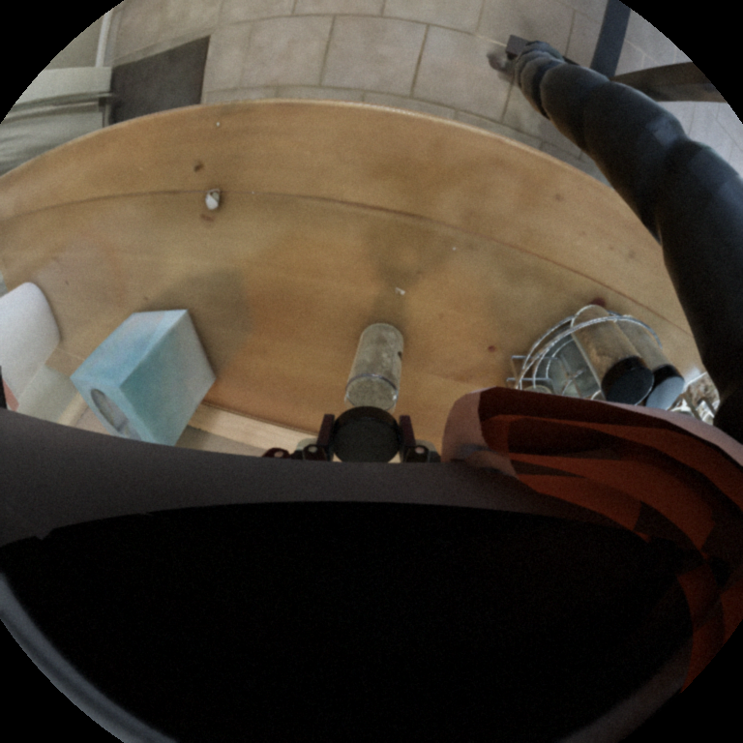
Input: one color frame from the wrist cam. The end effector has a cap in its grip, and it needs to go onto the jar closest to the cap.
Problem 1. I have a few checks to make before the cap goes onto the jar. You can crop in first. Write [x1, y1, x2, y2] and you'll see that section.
[300, 330, 450, 480]
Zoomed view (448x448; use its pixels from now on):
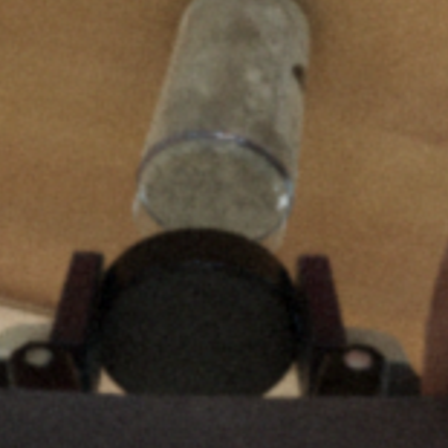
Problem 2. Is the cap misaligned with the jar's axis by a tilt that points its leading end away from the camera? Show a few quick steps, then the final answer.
If it were straight, the cap would be seen about 53° from end-on
It's seen about 41° from end-on
Its rear end leans 53 - 41 = 12° toward the camera, so its leading end points away from the camera
Final answer: yes
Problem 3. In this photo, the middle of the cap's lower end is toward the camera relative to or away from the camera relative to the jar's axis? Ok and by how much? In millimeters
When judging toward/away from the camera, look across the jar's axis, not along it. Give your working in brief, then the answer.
Leading end at (196, 307), jar at (208, 223)
Gap along the axis ≈ 37.6 mm
Pushed straight on, it lands at (219, 189)
Its miss has a component of 35.2 px toward the camera
Scale that way ≈ 2.69 px/mm
Offset = 35.2 / 2.69 = 13.1 mm
Final answer: 13.1 mm toward
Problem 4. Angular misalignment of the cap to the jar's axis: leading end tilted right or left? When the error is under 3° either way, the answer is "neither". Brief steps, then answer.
Leading end at (196, 307)
10 mm back along its center line: (197, 337)
If it were straight, that would be at (189, 343)
The difference has a component of 6.2 px right
At about 4.66 px/mm, that's 6.2 / 4.66 = 1.3 mm
Its rear end leans asin(1.3 / 10) = 7° that way, so its leading end points left
Final answer: left
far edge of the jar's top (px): (198, 271)
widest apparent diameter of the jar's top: 154 px
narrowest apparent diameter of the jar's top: 104 px
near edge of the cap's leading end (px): (209, 226)
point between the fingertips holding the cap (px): (198, 284)
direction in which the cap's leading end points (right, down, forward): [-0.02, -0.49, 0.87]
